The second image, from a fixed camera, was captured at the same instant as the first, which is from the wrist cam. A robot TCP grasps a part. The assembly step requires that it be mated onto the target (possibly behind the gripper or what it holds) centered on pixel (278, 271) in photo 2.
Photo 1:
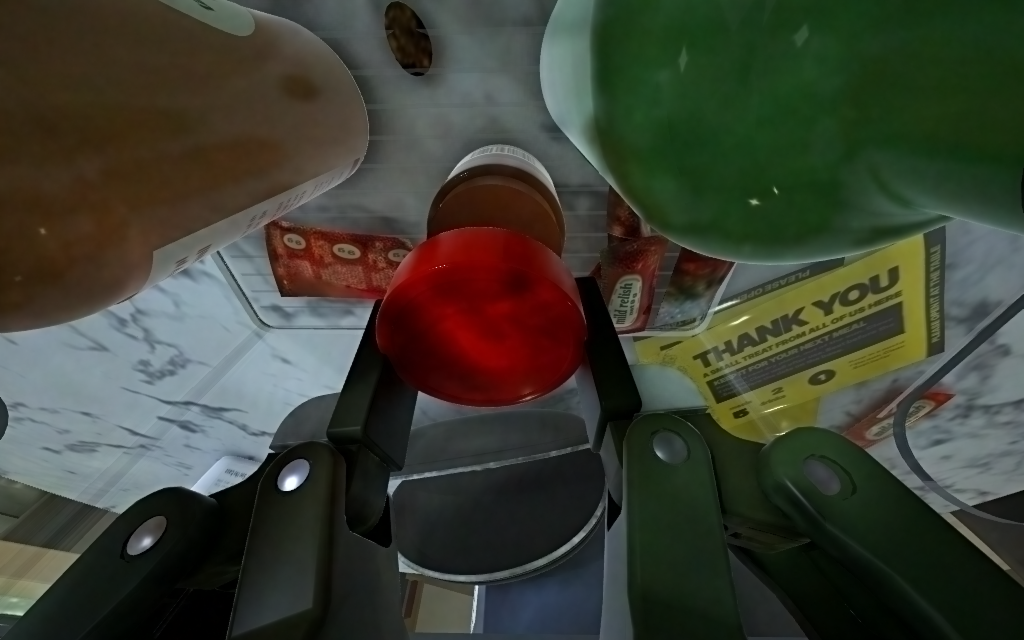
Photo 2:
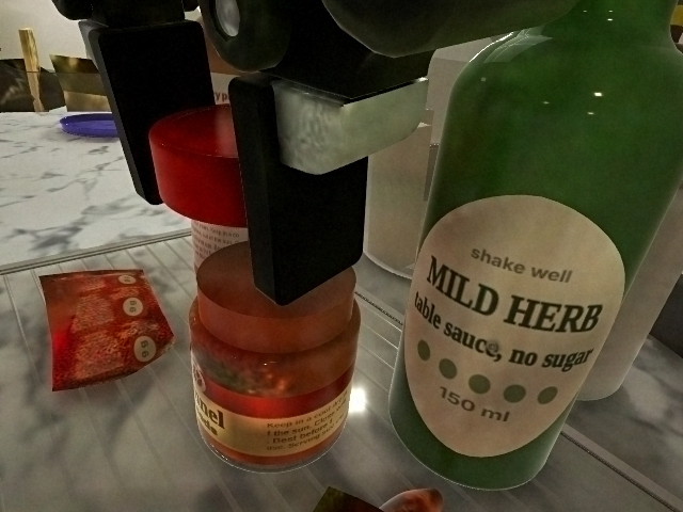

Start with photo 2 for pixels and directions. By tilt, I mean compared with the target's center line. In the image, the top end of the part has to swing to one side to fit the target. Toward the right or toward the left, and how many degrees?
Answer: Toward the right, 4°

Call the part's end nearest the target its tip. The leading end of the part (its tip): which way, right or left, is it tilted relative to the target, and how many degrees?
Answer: Right, 4°

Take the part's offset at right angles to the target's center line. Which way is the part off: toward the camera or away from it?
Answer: Toward the camera, 1.6 mm.

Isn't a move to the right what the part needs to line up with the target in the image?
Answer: Yes

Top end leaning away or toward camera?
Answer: toward

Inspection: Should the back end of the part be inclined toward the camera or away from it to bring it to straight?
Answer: The back end should be inclined 4° away from the camera.
